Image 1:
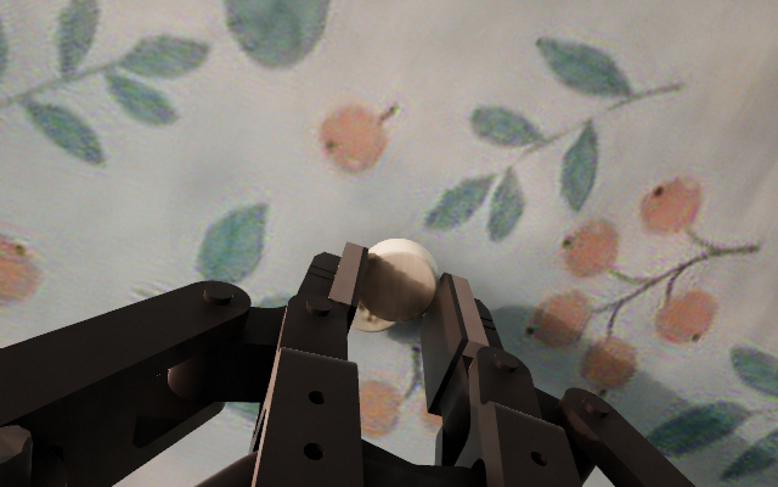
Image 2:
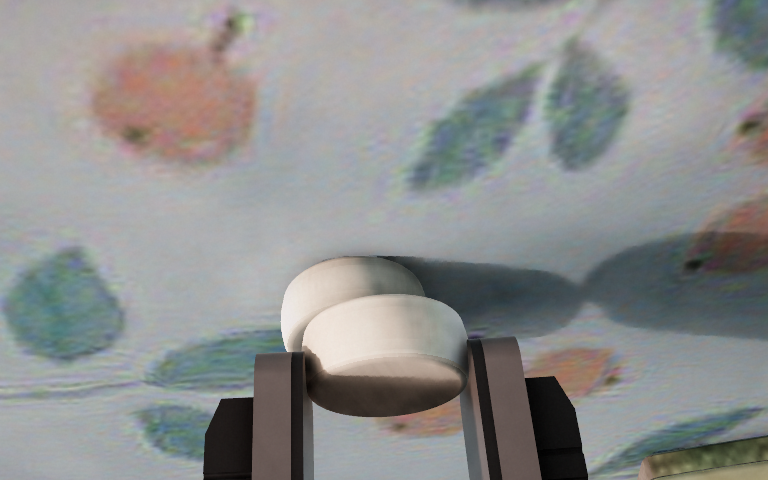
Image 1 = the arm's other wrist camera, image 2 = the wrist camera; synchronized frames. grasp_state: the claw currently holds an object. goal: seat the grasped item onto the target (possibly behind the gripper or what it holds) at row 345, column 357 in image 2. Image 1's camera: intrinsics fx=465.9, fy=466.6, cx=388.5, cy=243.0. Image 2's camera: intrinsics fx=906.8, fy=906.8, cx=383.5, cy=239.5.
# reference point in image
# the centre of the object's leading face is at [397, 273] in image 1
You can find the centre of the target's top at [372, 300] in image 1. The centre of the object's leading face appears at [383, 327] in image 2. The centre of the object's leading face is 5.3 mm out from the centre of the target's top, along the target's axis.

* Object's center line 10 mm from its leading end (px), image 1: [397, 288]
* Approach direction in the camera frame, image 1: [-0.04, -0.26, 0.96]
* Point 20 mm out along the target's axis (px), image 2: [365, 458]
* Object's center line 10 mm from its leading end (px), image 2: [388, 390]
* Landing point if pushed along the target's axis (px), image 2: [380, 298]
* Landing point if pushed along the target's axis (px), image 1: [396, 267]

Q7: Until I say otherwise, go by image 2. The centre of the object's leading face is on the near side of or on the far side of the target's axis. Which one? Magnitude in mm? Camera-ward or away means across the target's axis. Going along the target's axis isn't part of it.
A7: 13 mm to the near side

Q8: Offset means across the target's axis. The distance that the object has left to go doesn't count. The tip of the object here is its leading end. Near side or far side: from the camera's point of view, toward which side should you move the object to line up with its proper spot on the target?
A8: Far side

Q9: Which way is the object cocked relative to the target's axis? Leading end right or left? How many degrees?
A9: 1° right

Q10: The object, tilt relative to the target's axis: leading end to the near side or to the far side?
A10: Near side

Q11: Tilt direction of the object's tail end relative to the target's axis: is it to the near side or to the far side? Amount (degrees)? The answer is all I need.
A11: 7° to the far side

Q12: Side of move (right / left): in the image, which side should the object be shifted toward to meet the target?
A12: Left

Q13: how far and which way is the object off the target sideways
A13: 4 mm right

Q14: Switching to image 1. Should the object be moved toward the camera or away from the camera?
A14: away from the camera

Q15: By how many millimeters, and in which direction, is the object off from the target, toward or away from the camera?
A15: 11 mm toward the camera
